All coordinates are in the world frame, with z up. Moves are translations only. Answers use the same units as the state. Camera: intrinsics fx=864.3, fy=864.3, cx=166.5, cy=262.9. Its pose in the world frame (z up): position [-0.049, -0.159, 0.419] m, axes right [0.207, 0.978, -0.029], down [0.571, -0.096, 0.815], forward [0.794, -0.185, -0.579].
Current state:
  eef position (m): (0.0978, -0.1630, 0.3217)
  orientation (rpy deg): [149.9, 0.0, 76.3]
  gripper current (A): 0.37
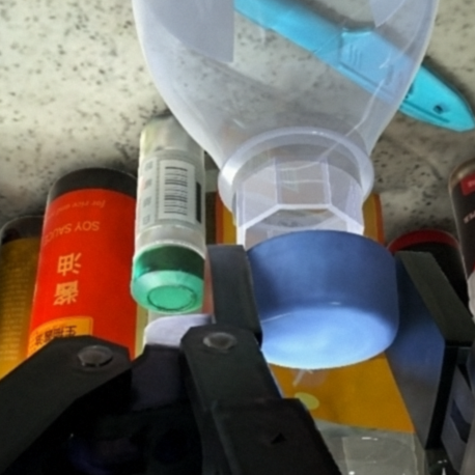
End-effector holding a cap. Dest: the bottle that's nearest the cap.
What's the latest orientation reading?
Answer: [149.9, 0.0, 76.3]

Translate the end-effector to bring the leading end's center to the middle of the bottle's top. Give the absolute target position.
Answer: (0.0958, -0.1653, 0.3159)

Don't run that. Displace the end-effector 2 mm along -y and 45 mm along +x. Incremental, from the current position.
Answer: (0.0450, -0.0020, 0.0000)
